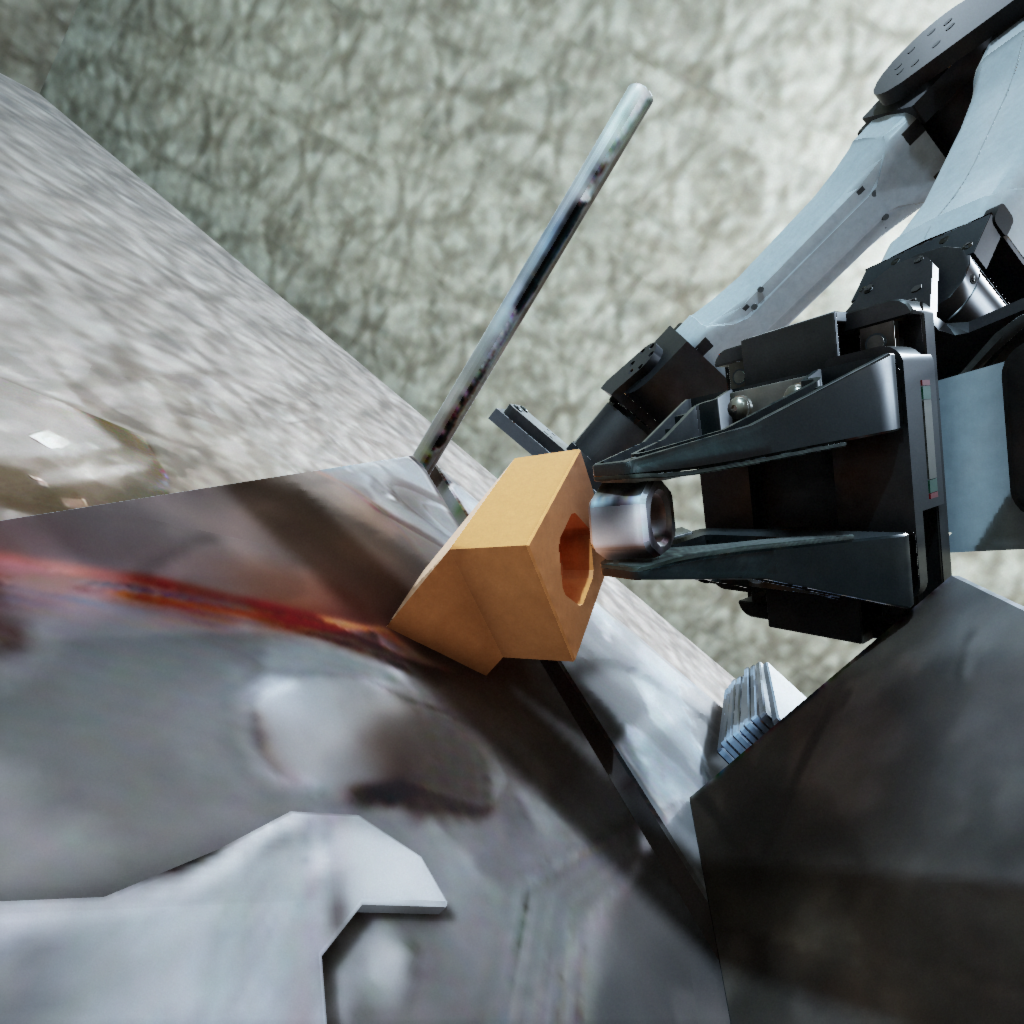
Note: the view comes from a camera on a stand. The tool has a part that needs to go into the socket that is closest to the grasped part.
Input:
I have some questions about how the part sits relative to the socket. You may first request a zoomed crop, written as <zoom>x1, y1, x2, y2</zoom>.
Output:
<zoom>530, 410, 780, 660</zoom>
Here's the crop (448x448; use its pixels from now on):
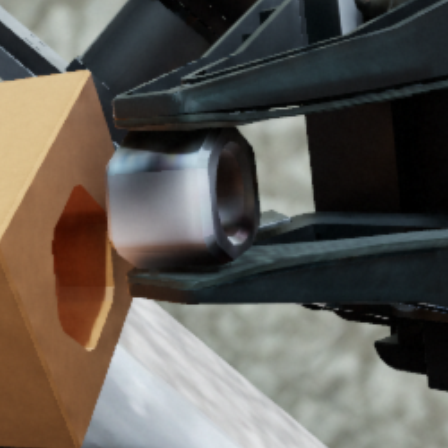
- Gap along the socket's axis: 7.3 mm
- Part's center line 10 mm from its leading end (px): (197, 194)
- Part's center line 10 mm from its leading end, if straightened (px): (200, 194)
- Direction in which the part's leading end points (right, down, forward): [-0.80, 0.07, 0.59]
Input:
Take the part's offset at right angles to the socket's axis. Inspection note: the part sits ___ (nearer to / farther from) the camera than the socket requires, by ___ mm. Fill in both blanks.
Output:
Farther from, 3.8 mm
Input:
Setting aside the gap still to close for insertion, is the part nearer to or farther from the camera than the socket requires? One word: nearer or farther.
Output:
farther
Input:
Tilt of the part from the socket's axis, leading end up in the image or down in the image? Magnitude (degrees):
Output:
0.9° up
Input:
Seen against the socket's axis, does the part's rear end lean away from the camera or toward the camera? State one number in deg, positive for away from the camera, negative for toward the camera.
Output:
-7.2
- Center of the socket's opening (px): (85, 267)
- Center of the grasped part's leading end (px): (135, 198)
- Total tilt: 7.3°
